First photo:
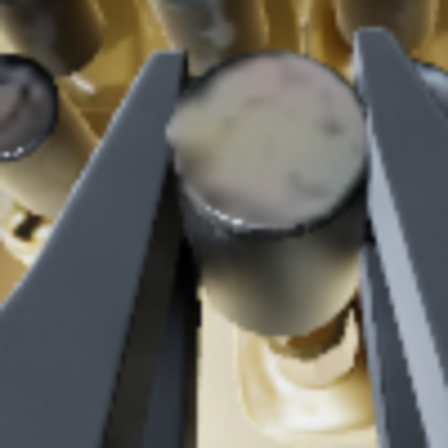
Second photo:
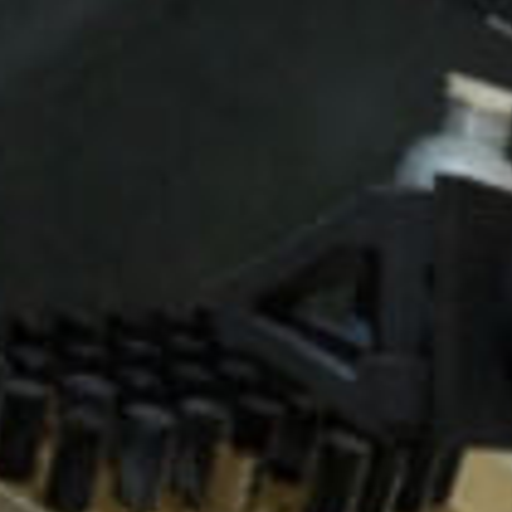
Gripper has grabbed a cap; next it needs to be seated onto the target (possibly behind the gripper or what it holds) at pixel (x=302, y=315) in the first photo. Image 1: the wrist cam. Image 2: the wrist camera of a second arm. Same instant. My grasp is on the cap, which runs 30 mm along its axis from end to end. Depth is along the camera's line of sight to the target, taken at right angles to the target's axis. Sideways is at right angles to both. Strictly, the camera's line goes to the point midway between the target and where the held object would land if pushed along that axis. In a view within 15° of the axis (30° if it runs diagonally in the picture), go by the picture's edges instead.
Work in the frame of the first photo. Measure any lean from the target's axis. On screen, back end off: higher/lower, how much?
Higher, 6.0°

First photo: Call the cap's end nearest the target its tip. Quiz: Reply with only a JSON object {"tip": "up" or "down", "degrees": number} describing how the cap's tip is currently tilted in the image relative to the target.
{"tip": "down", "degrees": 6.0}

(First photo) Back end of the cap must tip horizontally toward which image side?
Left

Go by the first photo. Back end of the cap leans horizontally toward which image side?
Right
